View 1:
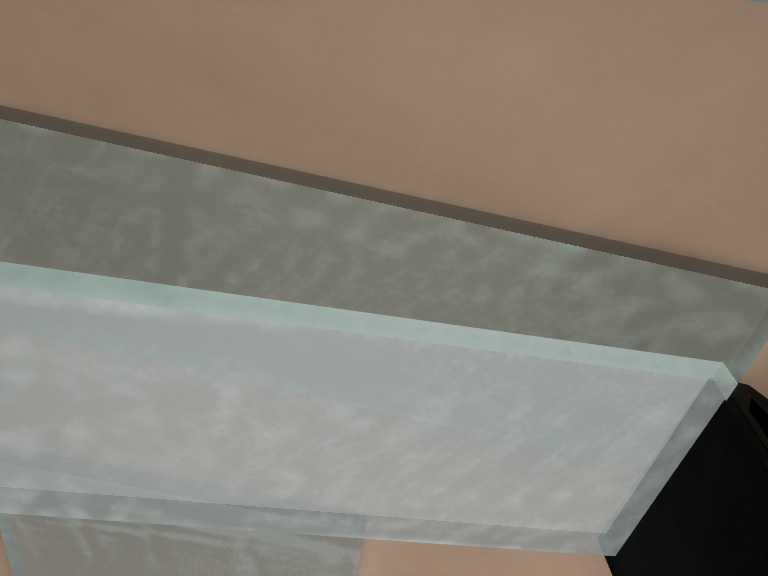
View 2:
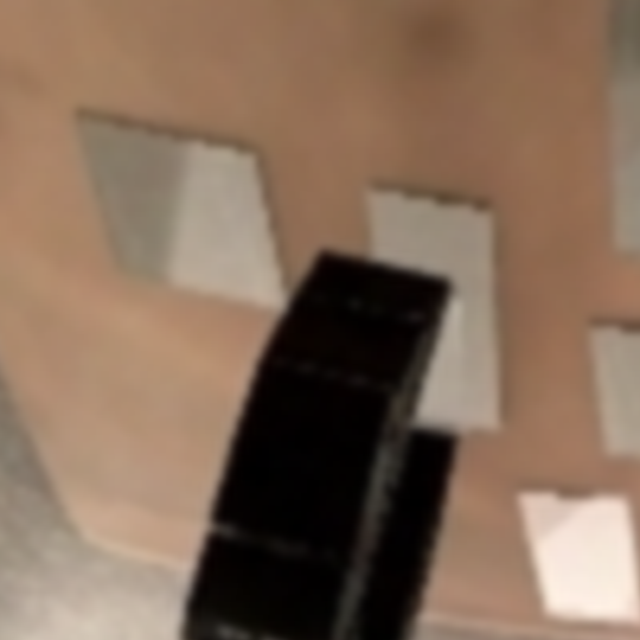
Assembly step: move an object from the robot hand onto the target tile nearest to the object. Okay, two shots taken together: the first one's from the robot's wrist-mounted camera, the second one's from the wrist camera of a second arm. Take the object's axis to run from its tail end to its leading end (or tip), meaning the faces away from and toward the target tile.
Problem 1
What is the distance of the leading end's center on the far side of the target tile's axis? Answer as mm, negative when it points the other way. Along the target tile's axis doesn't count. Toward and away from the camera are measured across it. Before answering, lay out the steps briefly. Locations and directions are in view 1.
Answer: View 1: leading end at (300, 416), target tile at (341, 309)
View 2: leading end at (405, 351), target tile at (437, 320)
Let g be the gap along the axis, d the offset away from view 1's camera, and s the offset to the right in view 1
s ≈ -0.8 mm
In view 1 it looks 11.0 mm out along the axis: 0.62 g + 0.79 d + 0.01 s = 11.0
In view 2 it looks -4.3 mm across the axis (right is positive): -0.99 d + 0.14 s = -4.3
Solving: g = 12.4 mm, d = 4.2 mm
Answer: +4.2
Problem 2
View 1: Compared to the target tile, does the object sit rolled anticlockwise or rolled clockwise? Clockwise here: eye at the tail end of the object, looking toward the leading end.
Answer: clockwise
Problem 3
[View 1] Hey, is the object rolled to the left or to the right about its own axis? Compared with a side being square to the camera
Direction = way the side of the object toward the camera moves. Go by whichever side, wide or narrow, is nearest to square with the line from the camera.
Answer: right
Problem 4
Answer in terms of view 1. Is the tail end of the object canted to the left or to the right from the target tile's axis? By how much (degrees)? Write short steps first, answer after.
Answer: Leading end at (300, 416)
10 mm back along its center line: (300, 501)
If it were straight, that would be at (273, 500)
The difference has a component of 26.1 px to the right
At about 11.78 px/mm, that's 26.1 / 11.78 = 2.2 mm
Its tail end leans asin(2.2 / 10) = 13° that way, so its leading end points to the left
Answer: right, 13 degrees
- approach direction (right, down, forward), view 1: [0.13, -0.57, 0.81]
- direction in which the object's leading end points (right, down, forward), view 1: [-0.10, -0.58, 0.81]
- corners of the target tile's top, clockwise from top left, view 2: (365, 186), (493, 209), (501, 433), (389, 412)
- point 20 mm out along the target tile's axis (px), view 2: (415, 381)
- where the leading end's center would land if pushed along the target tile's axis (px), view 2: (419, 314)
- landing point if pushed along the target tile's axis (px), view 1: (325, 336)
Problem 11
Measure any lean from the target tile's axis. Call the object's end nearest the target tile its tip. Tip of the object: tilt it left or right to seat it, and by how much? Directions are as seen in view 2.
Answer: Right by 5°
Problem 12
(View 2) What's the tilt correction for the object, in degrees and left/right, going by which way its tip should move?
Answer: 5° right
